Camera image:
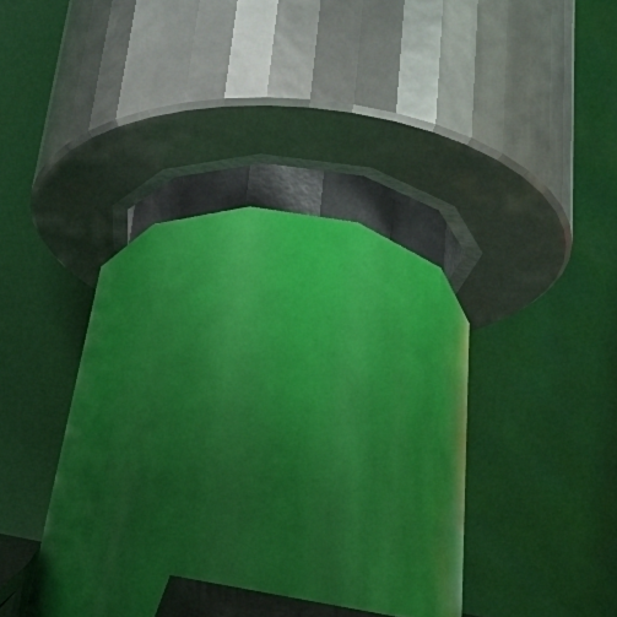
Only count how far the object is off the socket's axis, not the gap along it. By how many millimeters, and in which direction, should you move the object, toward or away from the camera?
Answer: 12.1 mm away from the camera

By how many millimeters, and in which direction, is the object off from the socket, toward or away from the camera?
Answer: 12.1 mm toward the camera

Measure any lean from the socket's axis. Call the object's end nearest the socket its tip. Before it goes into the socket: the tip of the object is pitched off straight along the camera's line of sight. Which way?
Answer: Away from the lens

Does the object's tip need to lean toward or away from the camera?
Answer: It needs to lean toward the camera.

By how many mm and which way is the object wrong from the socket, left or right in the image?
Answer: 0.7 mm left

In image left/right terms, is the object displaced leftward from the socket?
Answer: Yes

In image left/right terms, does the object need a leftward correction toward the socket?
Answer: No
